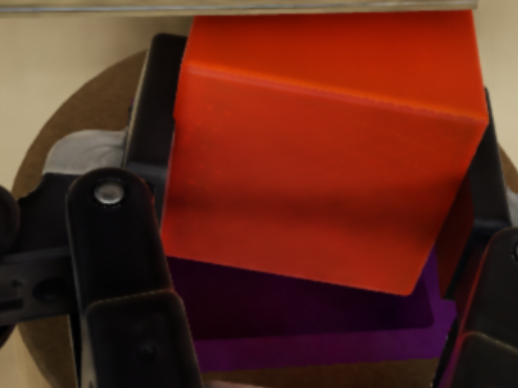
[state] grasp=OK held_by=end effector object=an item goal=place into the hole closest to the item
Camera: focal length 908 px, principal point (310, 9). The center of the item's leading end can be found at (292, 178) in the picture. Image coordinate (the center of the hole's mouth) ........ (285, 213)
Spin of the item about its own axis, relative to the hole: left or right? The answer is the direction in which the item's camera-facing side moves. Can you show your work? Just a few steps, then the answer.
Across its leading end, its midline runs from (174, 157) to (407, 198)
Matched to the hole, that would run from (172, 176) to (404, 180)
So it's rolled about 12° left
Final answer: left
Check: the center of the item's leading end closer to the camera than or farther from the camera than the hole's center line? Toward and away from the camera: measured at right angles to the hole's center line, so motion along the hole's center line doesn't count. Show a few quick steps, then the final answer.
Leading end at (292, 178), hole at (285, 213)
Gap along the axis ≈ 5.5 mm
Pushed straight in, it lands at (288, 193)
Its miss has a component of 20.4 px farther from the camera
Scale that way ≈ 3.77 px/mm
Offset = 20.4 / 3.77 = 5.4 mm
Final answer: farther
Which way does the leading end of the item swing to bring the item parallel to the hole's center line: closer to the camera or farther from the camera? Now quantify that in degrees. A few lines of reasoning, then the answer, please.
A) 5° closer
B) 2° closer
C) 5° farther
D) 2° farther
Leading end at (292, 178)
30 mm back along its center line: (320, 76)
If it were straight, that would be at (313, 84)
The difference has a component of 9.9 px farther from the camera
At about 3.67 px/mm, that's 9.9 / 3.67 = 2.7 mm
Its rear end leans asin(2.7 / 30) = 5° that way, so its leading end points closer to the camera
Final answer: C
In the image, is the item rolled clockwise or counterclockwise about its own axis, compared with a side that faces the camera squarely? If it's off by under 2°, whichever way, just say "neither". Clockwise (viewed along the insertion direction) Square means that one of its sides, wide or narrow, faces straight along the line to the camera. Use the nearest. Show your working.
Across its leading end, its midline runs from (174, 157) to (407, 198)
Square to the camera, that would run from (178, 146) to (407, 210)
So it's rolled about 7° counterclockwise
Final answer: counterclockwise
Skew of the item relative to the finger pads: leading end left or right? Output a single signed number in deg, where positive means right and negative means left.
-1
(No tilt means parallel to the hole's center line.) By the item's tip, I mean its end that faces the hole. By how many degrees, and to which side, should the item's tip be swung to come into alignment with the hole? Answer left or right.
2 degrees, right
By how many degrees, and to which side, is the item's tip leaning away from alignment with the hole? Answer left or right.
2 degrees, left
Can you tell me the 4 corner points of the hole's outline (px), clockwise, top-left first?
(156, 115), (382, 114), (436, 327), (160, 342)
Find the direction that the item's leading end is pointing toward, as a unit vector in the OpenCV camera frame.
[-0.19, 0.78, 0.60]
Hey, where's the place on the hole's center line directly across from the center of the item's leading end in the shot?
(289, 198)
